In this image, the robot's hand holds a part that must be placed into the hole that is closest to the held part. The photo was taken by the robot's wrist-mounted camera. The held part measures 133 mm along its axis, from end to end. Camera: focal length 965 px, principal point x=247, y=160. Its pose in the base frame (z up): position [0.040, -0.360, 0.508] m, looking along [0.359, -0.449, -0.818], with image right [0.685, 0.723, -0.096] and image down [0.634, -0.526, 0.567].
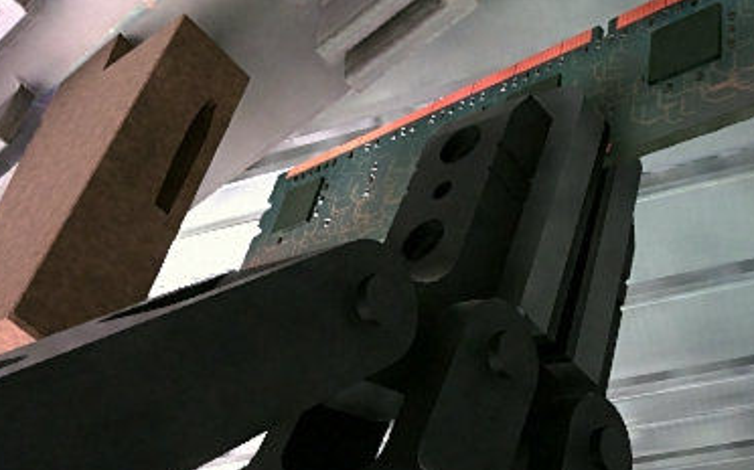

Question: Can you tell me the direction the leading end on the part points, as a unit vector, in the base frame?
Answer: [0.00, -0.95, -0.31]
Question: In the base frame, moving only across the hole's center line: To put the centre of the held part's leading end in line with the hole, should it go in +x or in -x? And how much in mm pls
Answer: -x, 15 mm
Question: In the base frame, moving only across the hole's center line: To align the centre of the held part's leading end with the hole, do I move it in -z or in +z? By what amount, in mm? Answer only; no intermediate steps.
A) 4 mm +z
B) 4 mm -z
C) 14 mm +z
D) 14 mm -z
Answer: D
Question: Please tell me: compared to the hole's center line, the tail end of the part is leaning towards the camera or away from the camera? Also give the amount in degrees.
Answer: Towards, 1.5°
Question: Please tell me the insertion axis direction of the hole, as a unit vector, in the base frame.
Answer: [0.00, -0.96, -0.29]
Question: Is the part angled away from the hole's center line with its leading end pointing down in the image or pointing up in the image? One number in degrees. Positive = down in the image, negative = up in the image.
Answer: -0.6
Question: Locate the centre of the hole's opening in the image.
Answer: x=188, y=151
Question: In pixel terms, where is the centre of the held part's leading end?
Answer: x=257, y=233
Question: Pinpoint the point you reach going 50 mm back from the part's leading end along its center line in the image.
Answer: x=469, y=145
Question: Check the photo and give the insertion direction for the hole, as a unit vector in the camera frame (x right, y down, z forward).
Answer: [-0.67, 0.34, 0.66]
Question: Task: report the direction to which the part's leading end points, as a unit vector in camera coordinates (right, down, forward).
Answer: [-0.65, 0.33, 0.68]
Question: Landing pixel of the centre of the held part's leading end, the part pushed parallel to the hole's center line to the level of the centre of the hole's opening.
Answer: x=217, y=250
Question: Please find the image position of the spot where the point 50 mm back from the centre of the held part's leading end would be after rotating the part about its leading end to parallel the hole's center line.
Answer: x=471, y=140
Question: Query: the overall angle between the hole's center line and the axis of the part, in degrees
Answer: 1.6°
